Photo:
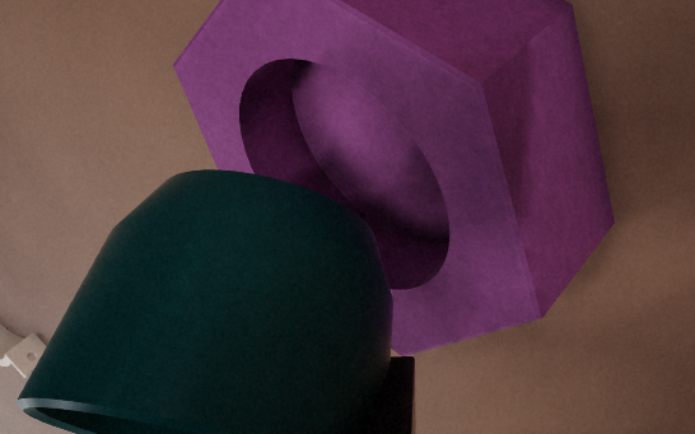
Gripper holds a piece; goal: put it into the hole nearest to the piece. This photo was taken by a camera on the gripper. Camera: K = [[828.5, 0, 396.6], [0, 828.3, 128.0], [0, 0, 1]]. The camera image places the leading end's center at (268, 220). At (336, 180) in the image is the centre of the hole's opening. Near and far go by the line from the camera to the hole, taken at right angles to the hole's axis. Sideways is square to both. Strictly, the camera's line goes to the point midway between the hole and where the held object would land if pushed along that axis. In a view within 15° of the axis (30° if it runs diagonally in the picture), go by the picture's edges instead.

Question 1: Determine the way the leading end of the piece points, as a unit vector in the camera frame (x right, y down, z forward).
[0.19, -0.86, 0.47]

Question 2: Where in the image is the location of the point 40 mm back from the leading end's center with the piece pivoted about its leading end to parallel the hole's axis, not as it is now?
(106, 352)

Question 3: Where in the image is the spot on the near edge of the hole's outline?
(403, 126)

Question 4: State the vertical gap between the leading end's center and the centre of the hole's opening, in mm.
18.2 mm

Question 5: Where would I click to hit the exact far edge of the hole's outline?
(285, 222)

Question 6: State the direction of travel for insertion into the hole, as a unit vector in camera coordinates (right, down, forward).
[0.60, -0.50, 0.63]

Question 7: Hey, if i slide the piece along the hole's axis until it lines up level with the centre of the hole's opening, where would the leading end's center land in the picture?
(327, 172)

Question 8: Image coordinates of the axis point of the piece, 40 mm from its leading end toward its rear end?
(210, 424)

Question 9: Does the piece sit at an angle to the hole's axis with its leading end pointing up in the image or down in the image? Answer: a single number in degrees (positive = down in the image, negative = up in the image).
-33

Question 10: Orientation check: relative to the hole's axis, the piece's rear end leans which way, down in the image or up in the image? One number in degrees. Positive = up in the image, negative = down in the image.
-33

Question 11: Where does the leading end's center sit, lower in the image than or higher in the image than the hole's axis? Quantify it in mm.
Higher, 2.7 mm

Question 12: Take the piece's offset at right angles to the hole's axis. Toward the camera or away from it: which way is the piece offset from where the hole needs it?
Away

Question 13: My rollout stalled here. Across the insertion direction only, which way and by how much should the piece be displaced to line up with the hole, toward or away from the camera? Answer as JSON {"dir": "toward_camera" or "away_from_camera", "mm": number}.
{"dir": "toward_camera", "mm": 0.9}
